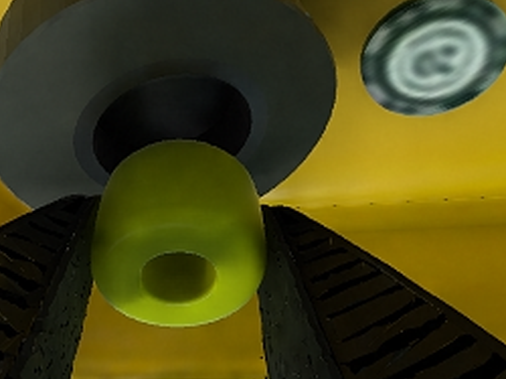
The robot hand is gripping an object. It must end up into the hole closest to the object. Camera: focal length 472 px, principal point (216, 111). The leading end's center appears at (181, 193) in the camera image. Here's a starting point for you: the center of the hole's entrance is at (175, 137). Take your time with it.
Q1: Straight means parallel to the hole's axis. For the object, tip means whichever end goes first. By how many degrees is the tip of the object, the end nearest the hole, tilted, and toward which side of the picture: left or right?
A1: 10.4° to the right

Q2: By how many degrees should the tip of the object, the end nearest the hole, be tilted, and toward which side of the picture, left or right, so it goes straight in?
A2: 10.4° to the left

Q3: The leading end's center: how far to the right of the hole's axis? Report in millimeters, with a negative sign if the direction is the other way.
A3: -1.4

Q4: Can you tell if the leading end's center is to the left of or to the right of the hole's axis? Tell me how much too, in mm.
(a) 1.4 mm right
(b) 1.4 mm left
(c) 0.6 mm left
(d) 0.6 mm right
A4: b

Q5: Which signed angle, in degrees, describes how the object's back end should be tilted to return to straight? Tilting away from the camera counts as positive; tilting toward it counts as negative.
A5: +13.1°

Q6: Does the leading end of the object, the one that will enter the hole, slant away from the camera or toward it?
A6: away

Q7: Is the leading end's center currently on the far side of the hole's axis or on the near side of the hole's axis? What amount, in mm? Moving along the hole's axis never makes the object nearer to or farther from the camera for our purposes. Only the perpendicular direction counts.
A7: 6.5 mm to the far side

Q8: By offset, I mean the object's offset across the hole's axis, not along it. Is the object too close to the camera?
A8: No.

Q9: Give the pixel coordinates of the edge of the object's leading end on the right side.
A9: (252, 183)

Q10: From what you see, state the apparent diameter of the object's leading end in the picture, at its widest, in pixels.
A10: 143

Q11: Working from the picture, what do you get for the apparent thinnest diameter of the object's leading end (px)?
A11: 107

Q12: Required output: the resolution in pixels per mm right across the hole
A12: 5.3

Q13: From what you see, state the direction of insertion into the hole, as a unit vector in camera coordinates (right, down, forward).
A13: [-0.25, -0.68, 0.69]

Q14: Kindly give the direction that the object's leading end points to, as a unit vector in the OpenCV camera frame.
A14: [-0.04, -0.54, 0.84]

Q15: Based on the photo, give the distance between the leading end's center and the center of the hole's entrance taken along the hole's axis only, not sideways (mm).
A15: 8.2

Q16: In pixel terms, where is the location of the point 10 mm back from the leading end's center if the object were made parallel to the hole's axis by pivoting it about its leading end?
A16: (192, 239)

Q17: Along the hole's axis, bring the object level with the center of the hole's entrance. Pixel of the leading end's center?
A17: (173, 160)

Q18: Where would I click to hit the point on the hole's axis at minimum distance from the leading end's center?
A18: (183, 170)
